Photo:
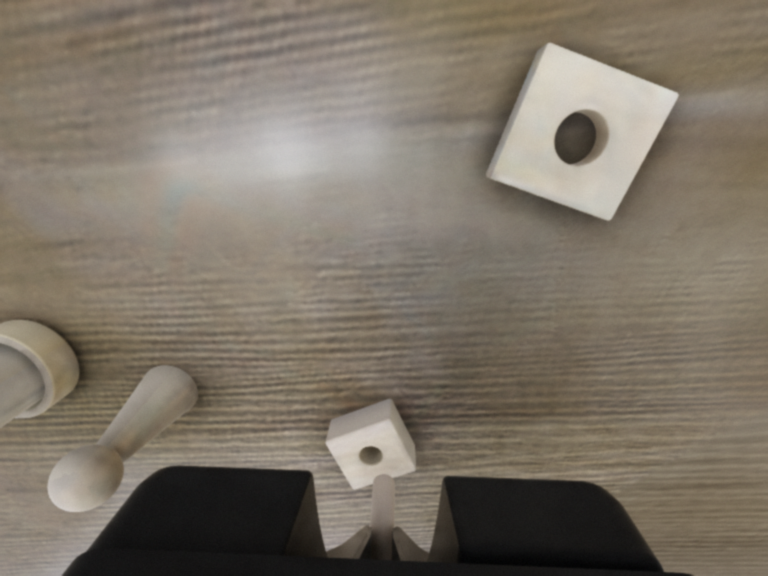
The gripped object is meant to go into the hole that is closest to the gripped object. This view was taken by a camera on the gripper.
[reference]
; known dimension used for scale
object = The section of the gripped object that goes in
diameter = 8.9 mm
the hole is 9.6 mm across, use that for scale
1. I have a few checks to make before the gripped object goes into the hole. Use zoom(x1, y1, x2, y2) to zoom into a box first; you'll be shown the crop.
zoom(320, 400, 490, 570)
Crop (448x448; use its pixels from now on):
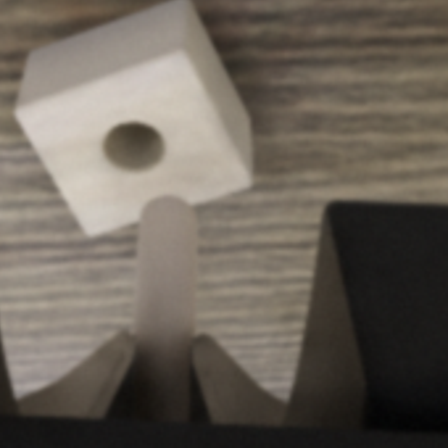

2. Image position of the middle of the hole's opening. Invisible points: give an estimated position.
[134, 148]

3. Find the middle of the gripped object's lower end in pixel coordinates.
[168, 215]

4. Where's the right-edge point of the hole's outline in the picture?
[164, 151]

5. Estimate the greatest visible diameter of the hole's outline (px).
61

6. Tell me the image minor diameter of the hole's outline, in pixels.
48

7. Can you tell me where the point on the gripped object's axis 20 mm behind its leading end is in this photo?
[163, 333]

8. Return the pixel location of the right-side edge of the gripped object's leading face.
[197, 217]

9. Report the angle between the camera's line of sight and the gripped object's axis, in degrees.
47

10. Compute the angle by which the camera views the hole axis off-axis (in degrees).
43

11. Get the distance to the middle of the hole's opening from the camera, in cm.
18.2 cm

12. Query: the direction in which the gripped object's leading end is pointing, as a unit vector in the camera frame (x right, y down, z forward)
[0.04, -0.35, 0.94]

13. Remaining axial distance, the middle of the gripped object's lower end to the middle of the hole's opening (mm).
8.0 mm

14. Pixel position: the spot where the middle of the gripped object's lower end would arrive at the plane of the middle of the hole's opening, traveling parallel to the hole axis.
[170, 176]

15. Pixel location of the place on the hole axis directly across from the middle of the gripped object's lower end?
[130, 187]

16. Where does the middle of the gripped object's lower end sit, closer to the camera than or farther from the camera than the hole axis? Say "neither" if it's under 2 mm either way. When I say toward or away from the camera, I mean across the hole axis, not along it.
farther

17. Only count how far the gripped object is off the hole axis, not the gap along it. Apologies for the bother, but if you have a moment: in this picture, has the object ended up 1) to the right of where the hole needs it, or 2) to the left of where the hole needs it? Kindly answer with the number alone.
1

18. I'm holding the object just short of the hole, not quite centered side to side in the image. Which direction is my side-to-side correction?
Leftward.

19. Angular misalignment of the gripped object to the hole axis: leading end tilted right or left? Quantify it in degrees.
0°
